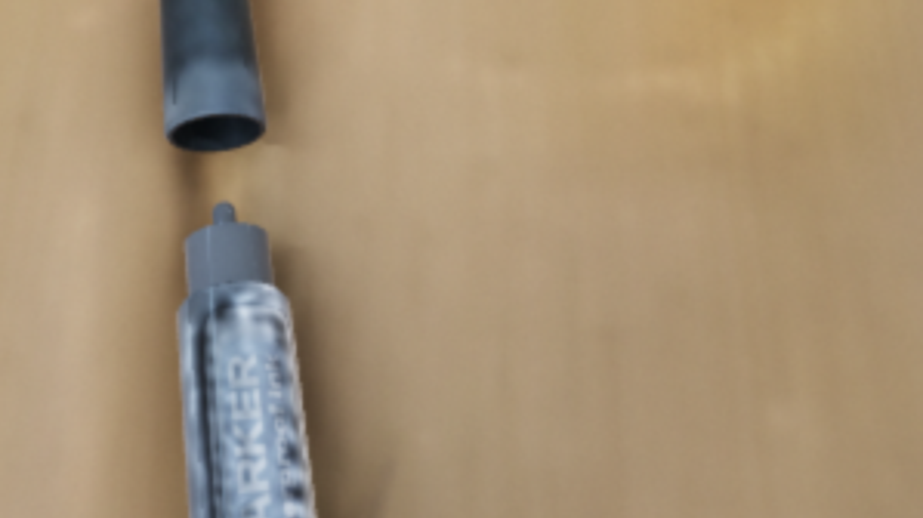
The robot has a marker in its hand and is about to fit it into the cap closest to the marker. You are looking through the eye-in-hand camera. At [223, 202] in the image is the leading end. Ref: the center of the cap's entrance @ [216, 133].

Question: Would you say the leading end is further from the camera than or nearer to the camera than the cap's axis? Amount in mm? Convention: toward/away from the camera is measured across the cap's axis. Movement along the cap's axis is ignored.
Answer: Nearer, 0.6 mm

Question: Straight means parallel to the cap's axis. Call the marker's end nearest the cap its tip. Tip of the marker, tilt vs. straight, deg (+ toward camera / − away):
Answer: -6°

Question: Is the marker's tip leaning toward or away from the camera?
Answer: It's leaning away from the camera.

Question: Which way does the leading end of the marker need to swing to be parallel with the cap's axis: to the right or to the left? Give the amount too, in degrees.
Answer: 0°

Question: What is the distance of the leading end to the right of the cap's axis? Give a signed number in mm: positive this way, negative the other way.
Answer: 0.0
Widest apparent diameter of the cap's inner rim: 88 px
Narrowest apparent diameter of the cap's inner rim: 34 px
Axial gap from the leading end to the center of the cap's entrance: 13.4 mm
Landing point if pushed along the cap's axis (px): [216, 132]
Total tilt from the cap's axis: 6°
